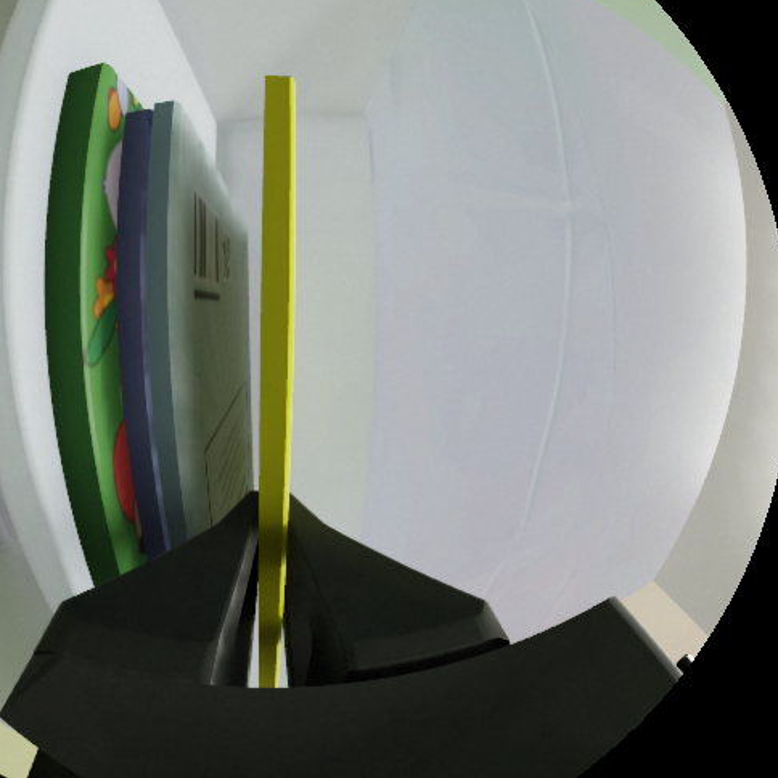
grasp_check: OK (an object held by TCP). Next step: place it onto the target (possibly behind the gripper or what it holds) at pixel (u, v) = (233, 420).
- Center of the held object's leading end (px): (262, 464)
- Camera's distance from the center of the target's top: 15.1 cm
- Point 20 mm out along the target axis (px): (282, 420)
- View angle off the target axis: 81.3°
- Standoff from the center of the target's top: 11.3 mm
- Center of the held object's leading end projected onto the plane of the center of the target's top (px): (235, 464)

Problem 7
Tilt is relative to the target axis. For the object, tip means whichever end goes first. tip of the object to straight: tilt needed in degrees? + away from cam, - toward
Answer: +3.8°

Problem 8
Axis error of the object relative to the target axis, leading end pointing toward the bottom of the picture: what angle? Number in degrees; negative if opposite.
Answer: -0.5

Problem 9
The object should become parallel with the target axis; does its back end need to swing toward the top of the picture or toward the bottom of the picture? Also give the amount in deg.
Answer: Up, 0.5°

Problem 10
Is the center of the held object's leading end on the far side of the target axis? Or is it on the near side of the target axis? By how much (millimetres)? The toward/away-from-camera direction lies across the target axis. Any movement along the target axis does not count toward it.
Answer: Unclear from this view: somewhere between 2.0 mm to the near side and 15.0 mm to the far side. A closer look or another angle would help.

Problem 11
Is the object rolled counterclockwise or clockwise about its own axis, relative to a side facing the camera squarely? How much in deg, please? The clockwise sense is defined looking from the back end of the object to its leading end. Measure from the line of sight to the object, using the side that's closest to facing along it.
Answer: Counterclockwise, 25.1°
